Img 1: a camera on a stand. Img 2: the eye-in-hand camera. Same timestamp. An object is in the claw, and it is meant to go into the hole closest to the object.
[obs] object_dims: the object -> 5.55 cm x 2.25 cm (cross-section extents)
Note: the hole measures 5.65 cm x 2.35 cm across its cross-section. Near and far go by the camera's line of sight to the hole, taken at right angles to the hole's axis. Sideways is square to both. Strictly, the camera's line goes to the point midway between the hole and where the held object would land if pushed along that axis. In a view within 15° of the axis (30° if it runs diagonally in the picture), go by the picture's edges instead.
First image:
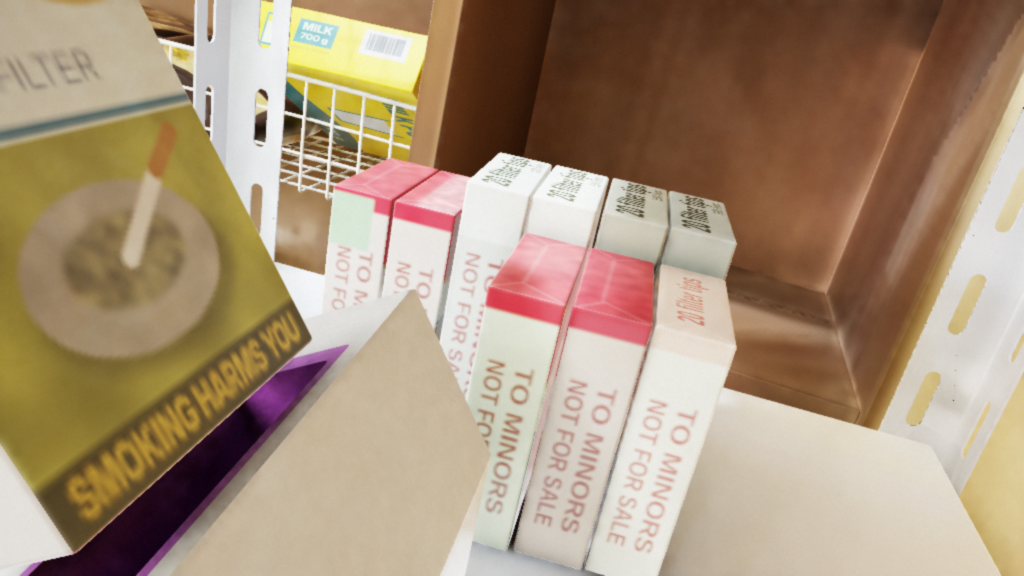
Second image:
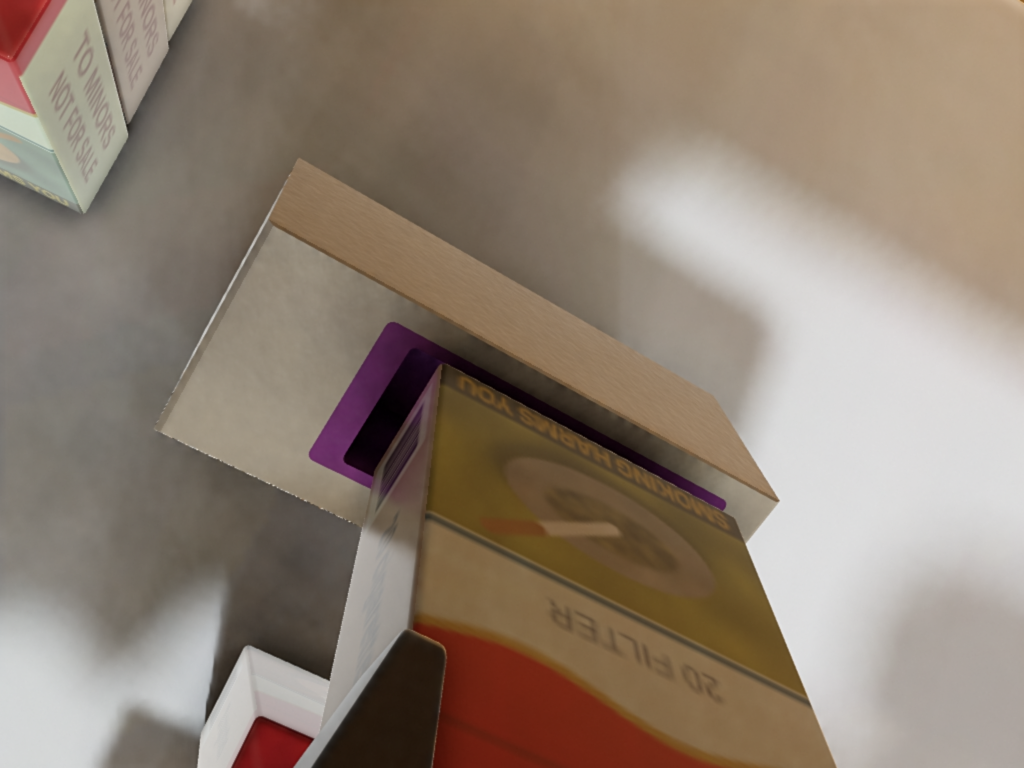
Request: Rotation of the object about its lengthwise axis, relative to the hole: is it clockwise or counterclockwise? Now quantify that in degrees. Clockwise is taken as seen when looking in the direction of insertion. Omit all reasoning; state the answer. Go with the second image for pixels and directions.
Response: 1° counterclockwise
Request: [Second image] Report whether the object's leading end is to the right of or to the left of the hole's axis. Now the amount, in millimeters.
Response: 4.9 mm right
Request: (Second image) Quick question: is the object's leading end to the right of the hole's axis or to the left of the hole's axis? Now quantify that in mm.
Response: 4.9 mm right
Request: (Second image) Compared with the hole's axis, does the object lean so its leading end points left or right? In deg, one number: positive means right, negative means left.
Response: 4
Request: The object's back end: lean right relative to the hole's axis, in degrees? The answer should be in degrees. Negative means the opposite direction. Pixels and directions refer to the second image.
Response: -4
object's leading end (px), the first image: (166,439)
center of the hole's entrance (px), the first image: (187,465)
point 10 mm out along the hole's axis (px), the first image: (154,413)
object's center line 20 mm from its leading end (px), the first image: (95,320)
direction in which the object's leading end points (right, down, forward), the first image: [0.38, 0.89, 0.26]
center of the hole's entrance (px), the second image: (523,480)
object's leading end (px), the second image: (557,494)
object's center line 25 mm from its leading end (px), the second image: (568,584)
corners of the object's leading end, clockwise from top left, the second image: (441,358), (737,516), (660,614), (372,471)
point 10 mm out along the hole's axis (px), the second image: (529,511)
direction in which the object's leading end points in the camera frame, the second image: [-0.02, -0.41, 0.91]
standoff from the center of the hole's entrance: 7.0 mm
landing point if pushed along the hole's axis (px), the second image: (552,473)
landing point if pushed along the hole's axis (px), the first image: (190,476)
